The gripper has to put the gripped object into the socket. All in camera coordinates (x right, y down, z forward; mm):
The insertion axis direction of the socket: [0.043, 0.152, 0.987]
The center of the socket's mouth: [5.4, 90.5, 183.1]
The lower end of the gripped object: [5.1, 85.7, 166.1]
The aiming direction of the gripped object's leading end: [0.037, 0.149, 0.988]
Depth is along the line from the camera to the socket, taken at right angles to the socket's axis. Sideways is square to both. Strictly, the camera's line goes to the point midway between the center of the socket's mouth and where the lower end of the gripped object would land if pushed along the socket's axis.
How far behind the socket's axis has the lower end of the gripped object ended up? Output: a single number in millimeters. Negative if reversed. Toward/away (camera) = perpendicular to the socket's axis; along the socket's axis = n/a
-2.1
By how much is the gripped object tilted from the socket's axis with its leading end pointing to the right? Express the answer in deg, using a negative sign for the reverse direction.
0
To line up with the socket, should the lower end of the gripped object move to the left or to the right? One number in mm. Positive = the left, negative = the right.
0.3
